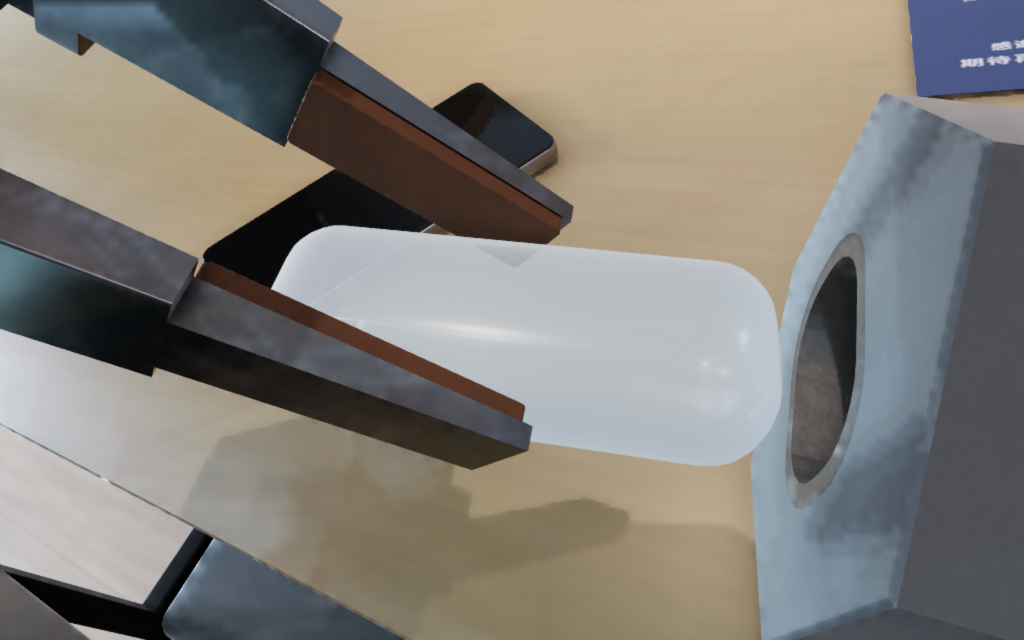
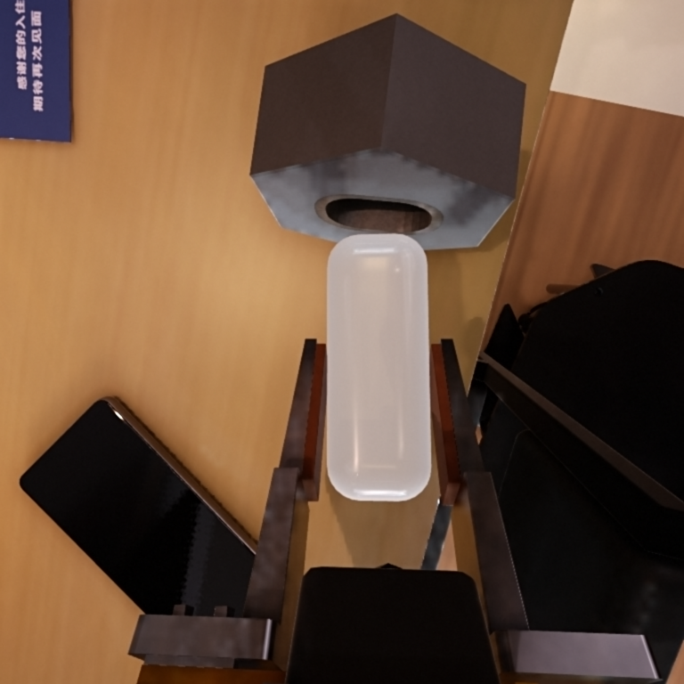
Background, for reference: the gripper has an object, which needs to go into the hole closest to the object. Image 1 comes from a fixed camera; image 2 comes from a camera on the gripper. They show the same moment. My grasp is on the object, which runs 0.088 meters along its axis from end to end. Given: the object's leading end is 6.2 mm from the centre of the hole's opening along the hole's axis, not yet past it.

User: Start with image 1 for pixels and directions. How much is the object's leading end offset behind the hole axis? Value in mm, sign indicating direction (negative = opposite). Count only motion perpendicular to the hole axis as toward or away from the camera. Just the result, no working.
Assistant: +2.6

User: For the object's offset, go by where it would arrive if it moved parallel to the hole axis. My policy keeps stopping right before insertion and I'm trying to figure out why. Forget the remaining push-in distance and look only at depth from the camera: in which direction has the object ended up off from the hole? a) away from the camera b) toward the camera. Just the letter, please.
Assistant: a

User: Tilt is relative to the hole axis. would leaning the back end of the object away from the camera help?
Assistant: yes

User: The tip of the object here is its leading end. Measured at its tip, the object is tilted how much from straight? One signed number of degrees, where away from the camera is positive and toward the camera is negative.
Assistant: +4°

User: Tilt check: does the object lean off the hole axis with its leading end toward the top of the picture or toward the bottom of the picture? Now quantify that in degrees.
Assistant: 6° up

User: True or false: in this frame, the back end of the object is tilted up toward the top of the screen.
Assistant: False
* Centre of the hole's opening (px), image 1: (821, 367)
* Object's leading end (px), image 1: (774, 369)
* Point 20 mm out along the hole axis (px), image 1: (691, 339)
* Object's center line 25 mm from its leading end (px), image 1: (620, 350)
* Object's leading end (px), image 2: (376, 237)
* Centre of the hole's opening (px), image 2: (378, 216)
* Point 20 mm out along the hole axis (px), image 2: (371, 274)
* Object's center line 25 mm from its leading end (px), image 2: (377, 308)
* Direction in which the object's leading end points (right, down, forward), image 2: [0.00, -1.00, 0.09]
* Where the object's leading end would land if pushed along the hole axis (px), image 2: (378, 220)
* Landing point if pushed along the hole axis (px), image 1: (814, 378)

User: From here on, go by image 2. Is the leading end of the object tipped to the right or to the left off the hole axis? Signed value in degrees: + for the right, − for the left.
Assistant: -7
